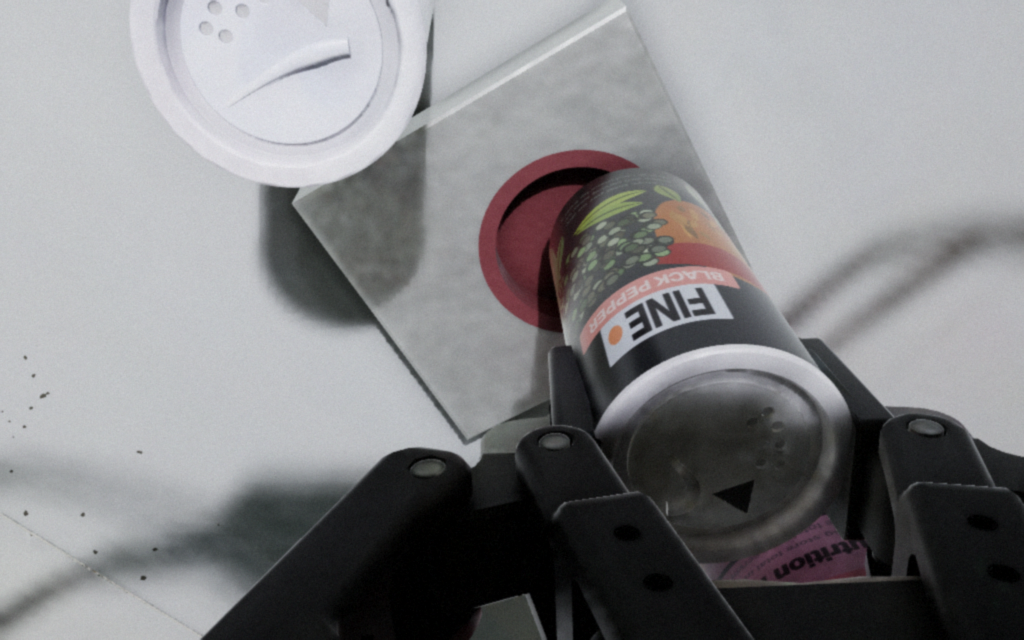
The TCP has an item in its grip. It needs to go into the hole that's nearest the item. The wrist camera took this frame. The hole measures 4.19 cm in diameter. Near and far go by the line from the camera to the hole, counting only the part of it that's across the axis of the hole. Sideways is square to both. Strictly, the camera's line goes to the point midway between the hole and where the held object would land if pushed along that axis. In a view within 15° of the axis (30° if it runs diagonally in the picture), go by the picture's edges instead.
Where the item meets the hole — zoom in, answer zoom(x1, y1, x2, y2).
zoom(410, 10, 940, 540)
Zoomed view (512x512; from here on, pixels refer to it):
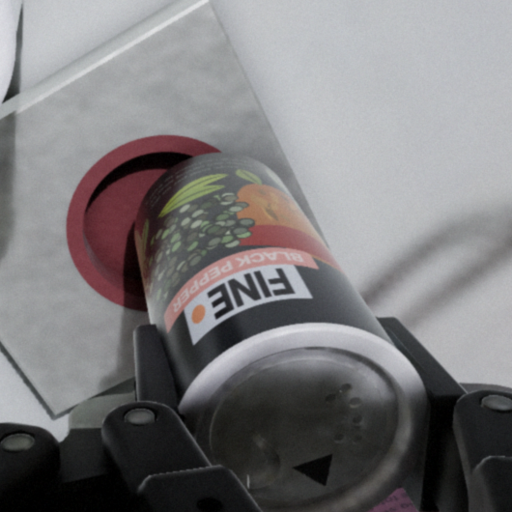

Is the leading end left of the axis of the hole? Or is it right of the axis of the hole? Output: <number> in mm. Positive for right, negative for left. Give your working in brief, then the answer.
Leading end at (214, 229), hole at (161, 228)
Gap along the axis ≈ 6.6 mm
Pushed straight in, it lands at (210, 219)
Its miss has a component of 48.6 px right
Scale that way ≈ 3.82 px/mm
Offset = 48.6 / 3.82 = 12.7 mm
Final answer: 12.7
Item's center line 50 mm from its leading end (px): (254, 326)
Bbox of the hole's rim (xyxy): [82, 151, 240, 298]
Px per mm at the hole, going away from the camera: 3.5
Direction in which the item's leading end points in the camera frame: [-0.04, -0.47, 0.88]
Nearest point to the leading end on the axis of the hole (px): (164, 238)
